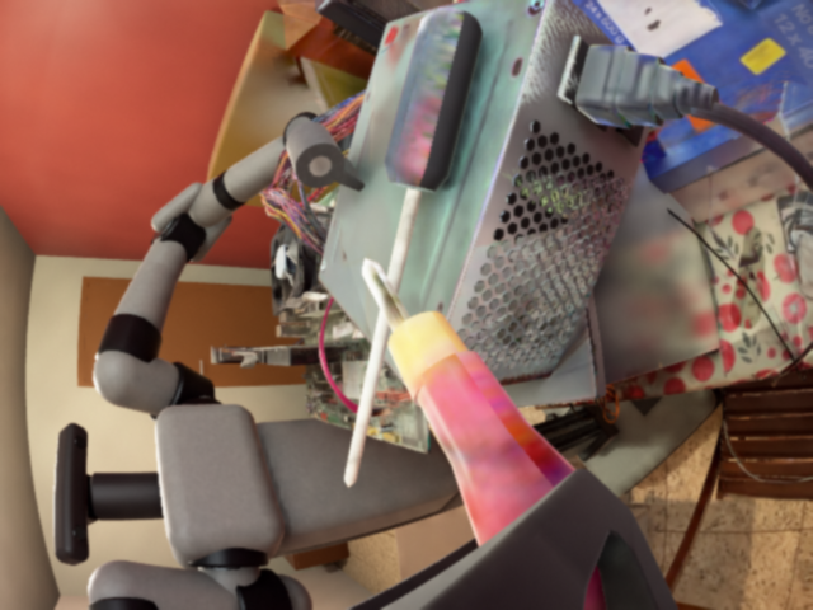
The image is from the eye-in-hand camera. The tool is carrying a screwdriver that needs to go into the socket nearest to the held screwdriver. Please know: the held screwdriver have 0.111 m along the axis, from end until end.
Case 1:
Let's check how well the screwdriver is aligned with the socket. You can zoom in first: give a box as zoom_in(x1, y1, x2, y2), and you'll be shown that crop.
zoom_in(210, 90, 470, 350)
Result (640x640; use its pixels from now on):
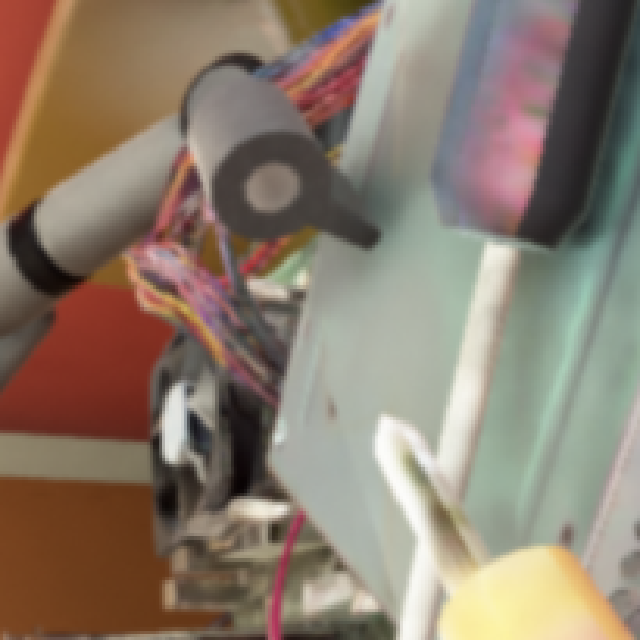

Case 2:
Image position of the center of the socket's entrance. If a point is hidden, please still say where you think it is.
[272, 187]

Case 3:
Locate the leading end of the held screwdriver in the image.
[381, 414]

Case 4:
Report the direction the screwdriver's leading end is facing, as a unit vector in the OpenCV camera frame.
[-0.42, -0.70, 0.58]

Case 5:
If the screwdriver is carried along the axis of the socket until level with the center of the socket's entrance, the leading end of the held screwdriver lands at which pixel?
[257, 159]

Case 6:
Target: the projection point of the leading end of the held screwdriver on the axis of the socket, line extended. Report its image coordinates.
[399, 448]

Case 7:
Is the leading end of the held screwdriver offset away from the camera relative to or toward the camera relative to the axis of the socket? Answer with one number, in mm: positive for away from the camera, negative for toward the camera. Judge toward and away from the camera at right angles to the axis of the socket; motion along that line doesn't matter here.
-6.4

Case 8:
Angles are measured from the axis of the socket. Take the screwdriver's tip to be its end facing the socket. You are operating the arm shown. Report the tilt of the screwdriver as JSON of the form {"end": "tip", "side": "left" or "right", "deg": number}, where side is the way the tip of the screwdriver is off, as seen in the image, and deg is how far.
{"end": "tip", "side": "left", "deg": 2}

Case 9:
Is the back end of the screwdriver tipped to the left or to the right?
right

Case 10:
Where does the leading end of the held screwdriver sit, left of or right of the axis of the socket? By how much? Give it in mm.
left, 0.1 mm
